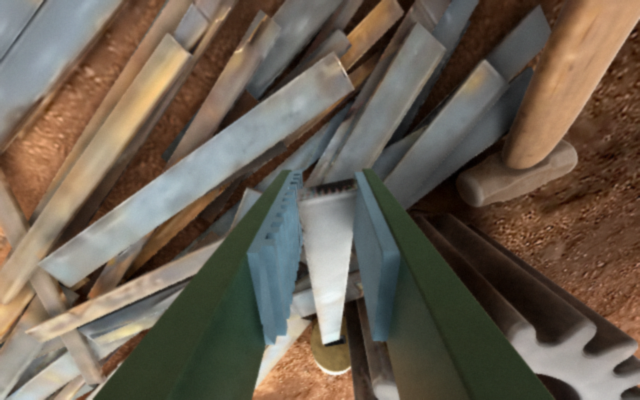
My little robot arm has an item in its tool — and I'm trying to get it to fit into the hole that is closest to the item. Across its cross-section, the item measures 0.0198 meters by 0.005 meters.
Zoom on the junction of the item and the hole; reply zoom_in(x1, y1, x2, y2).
zoom_in(270, 270, 370, 370)
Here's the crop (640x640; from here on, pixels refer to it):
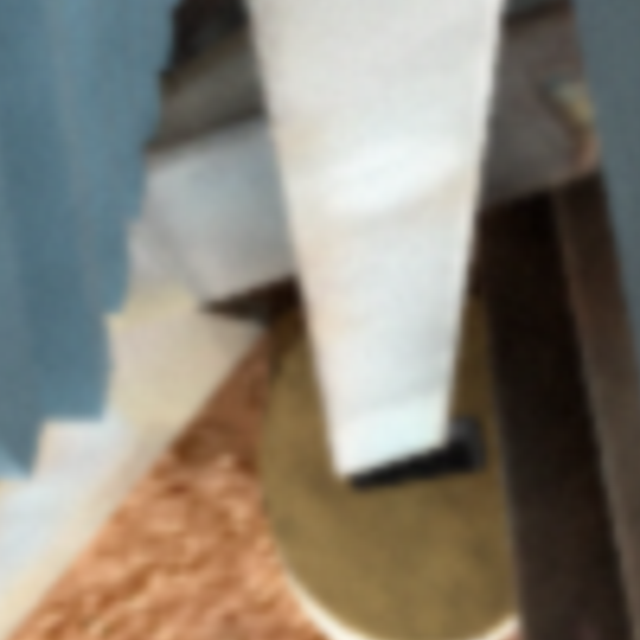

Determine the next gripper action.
Roll the item 7° clockwise, as seen from its back end. Shift the item 5 mm right. Then guide it straight in.

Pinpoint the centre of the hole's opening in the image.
x=416, y=452

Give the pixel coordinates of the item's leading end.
x=387, y=444

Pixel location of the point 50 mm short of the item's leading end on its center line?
x=385, y=380

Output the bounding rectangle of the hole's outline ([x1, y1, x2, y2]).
[350, 417, 483, 489]

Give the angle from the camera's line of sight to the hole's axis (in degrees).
11°

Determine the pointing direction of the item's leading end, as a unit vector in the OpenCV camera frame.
[0.04, 0.67, 0.74]

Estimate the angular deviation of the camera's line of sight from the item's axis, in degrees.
9°

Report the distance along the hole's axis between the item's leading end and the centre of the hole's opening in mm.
Hard to tell from nearly end-on: roughly 0 to 13 mm. A side view would help.

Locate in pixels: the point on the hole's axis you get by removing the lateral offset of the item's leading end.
x=417, y=441

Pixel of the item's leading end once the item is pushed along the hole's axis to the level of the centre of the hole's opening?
x=386, y=455
